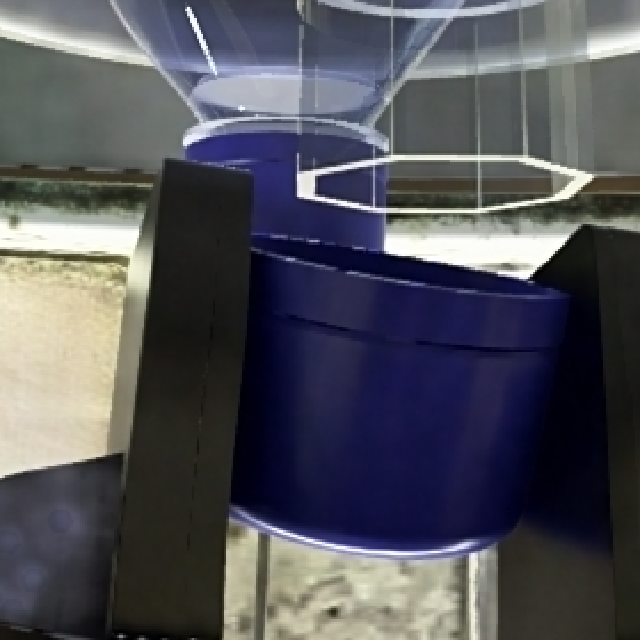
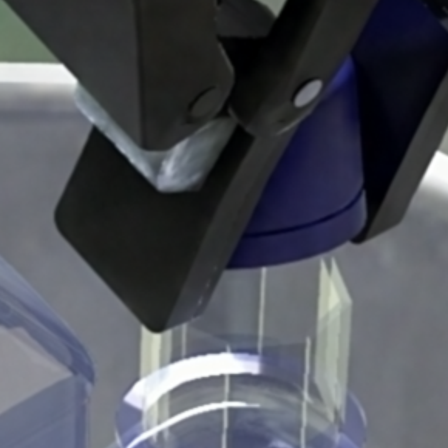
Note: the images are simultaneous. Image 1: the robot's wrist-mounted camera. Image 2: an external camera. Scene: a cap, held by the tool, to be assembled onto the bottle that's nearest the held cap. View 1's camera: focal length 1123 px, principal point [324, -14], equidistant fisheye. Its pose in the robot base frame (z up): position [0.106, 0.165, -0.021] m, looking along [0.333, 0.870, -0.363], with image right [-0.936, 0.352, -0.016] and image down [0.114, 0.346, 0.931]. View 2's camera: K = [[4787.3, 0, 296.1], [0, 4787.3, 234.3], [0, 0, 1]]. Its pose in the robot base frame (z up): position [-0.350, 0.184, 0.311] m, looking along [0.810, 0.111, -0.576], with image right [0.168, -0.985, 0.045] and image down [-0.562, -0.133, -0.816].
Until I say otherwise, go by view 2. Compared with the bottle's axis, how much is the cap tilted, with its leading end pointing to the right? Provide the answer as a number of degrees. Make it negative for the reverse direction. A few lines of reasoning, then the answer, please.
Leading end at [239, 223]
10 mm back along its center line: [235, 148]
If it were straight, that would be at [242, 157]
The difference has a component of 8.2 px to the left
At about 8.06 px/mm, that's 8.2 / 8.06 = 1.0 mm
Its back end leans asin(1.0 / 10) = 6° that way, so its leading end points to the right
So: +6

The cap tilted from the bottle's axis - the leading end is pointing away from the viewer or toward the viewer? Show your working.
If it were straight, the cap would be seen about 55° from end-on
It's seen about 69° from end-on
Its back end leans 69 - 55 = 14° away from the viewer, so its leading end points toward the viewer
So: Toward

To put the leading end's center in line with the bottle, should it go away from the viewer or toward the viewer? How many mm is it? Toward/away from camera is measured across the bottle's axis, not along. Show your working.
View 2: leading end at [239, 223], bottle at [247, 288]
View 1: leading end at [391, 264], bottle at [441, 187]
Let g be the gap along the axis, d the offset away from view 2's camera, and s the offset to the right in view 2
s ≈ -1.4 mm
In view 2 it looks 8.1 mm out along the axis: 0.81 g + 0.59 d = 8.1
In view 1 it looks -4.4 mm across the axis (right is positive): -0.92 d - 0.4 s = -4.4
Solving: g = 6.1 mm, d = 5.4 mm
So: 5.4 mm toward
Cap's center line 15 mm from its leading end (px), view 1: [360, 429]
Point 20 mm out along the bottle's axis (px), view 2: [253, 156]
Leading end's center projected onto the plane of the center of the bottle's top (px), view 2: [237, 263]
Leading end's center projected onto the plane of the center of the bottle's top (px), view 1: [391, 195]

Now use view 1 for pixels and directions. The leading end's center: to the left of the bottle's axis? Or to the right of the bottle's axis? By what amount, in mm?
4.3 mm left

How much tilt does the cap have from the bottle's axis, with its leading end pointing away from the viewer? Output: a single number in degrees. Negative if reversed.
-11

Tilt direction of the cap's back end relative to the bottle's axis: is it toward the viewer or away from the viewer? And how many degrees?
11° away
